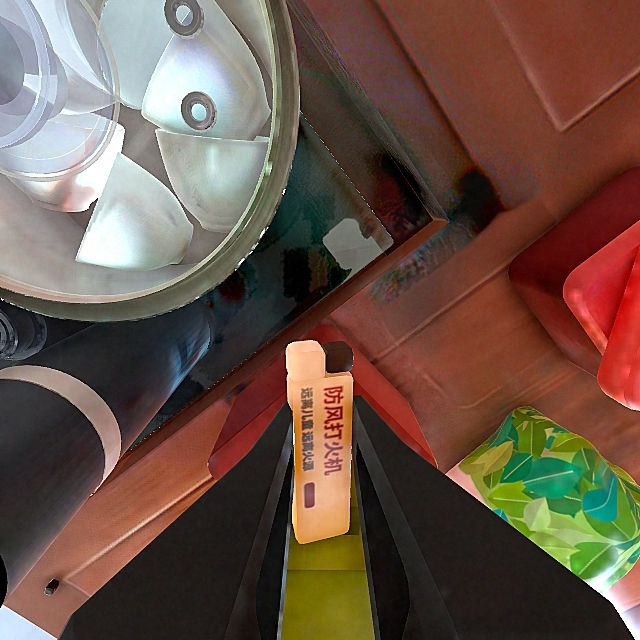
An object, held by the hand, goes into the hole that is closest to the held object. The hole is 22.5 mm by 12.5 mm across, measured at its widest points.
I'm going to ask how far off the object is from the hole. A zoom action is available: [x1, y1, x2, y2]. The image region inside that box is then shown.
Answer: [170, 330, 440, 600]
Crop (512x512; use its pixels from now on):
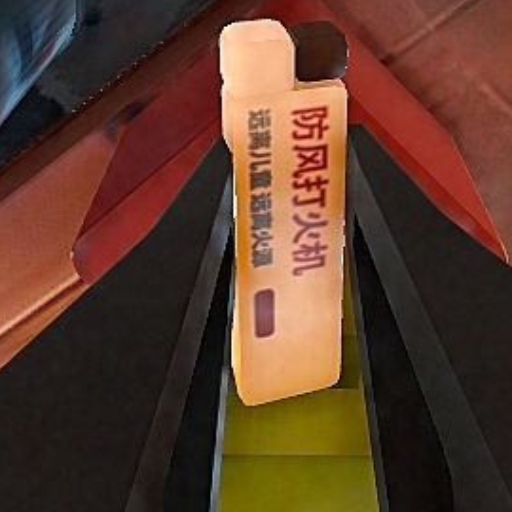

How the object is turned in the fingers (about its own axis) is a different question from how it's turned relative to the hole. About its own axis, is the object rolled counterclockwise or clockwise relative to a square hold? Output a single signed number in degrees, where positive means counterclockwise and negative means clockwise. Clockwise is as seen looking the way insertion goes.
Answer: 14.1
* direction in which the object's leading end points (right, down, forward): [0.01, 0.95, 0.30]

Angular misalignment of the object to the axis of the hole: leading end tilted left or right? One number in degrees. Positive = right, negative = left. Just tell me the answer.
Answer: 1.2

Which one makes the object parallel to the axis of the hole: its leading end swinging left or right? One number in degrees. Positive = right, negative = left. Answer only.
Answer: -1.2
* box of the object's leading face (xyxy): [233, 346, 340, 412]
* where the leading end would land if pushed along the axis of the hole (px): [285, 382]

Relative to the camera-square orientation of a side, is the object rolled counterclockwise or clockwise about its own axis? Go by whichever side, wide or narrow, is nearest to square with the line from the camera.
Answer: counterclockwise
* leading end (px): [285, 377]

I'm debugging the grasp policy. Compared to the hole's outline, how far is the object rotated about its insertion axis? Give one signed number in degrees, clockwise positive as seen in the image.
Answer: -14.5°

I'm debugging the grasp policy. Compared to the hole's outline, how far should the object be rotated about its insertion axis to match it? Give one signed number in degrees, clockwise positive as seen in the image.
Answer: 14.5°

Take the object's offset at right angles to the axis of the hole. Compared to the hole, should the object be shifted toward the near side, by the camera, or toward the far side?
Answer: Toward the far side, 5.2 mm.

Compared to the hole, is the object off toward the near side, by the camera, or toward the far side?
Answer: Toward the near side, 5.2 mm.
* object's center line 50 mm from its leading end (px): [284, 150]
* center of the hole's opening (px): [312, 360]
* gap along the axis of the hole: 1.2 mm
